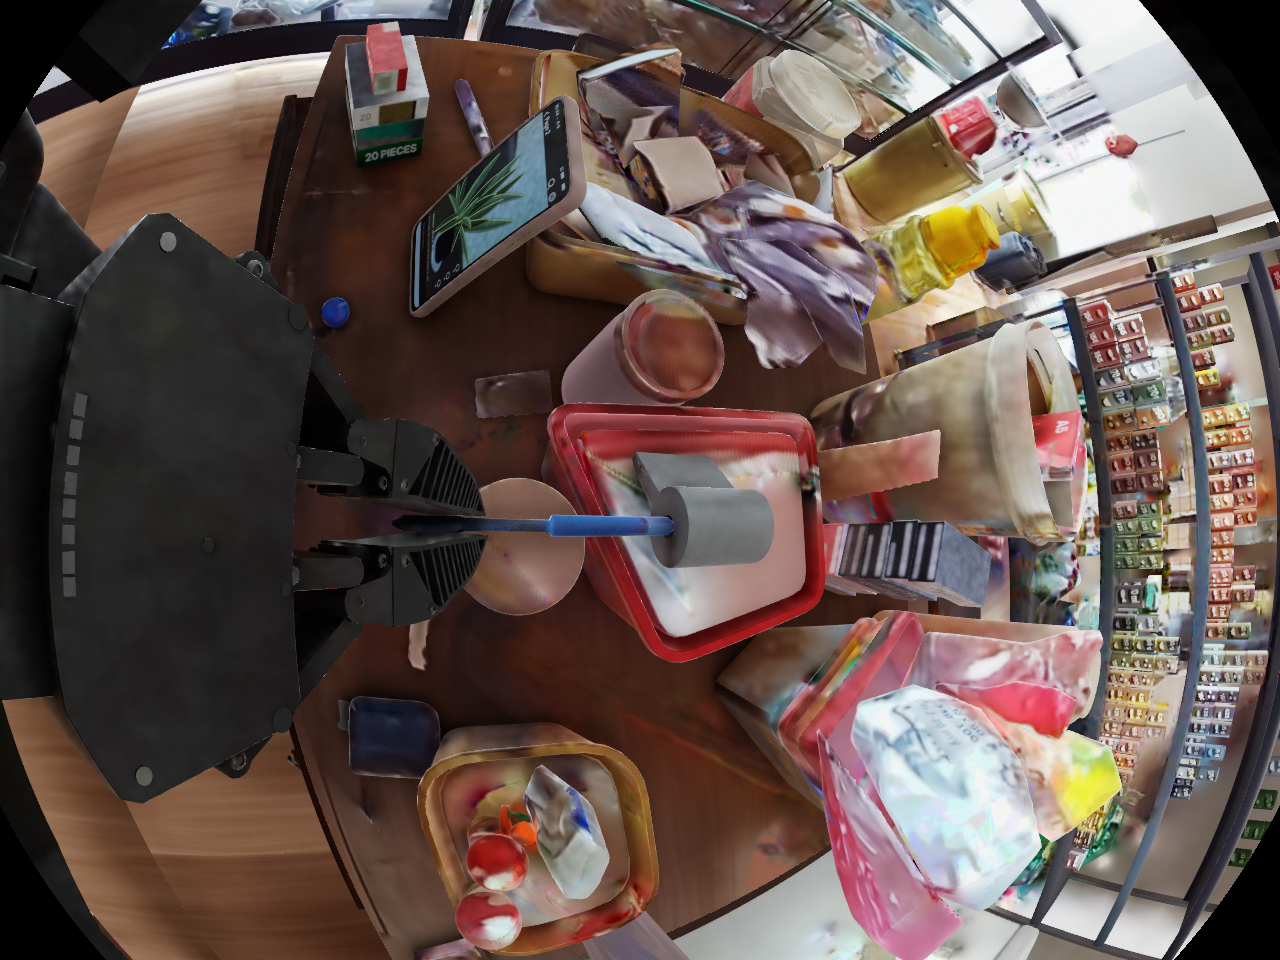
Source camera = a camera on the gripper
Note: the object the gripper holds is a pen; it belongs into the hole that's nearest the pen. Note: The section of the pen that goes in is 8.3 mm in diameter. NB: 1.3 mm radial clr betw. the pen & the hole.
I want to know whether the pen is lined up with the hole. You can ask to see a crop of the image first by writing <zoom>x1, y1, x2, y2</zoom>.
<zoom>600, 460, 710, 570</zoom>
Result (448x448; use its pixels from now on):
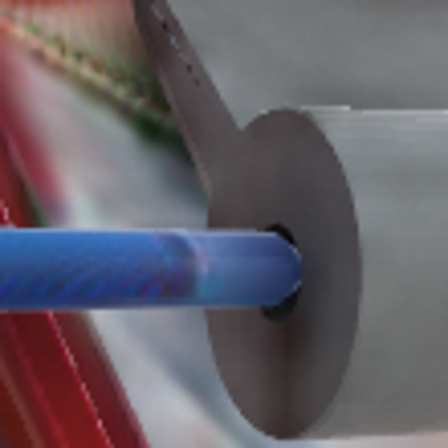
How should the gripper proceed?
Shift the pen 4 mm farther from the camera. Then slide it straight in.
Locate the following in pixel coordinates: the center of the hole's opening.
(276, 273)
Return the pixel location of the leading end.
(290, 269)
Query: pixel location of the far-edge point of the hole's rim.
(252, 273)
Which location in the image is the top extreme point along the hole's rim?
(276, 223)
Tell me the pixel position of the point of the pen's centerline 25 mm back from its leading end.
(74, 269)
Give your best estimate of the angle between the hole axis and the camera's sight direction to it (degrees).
61 degrees
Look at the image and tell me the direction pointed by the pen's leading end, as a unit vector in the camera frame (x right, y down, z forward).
[0.91, 0.04, 0.41]
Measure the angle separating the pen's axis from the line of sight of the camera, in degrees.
62 degrees
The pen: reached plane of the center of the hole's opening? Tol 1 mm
Yes
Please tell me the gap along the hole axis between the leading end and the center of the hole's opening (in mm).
0 mm
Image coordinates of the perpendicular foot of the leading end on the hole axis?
(273, 273)
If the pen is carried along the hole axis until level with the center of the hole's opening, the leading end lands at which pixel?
(294, 269)
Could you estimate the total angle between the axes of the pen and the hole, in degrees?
1 degree
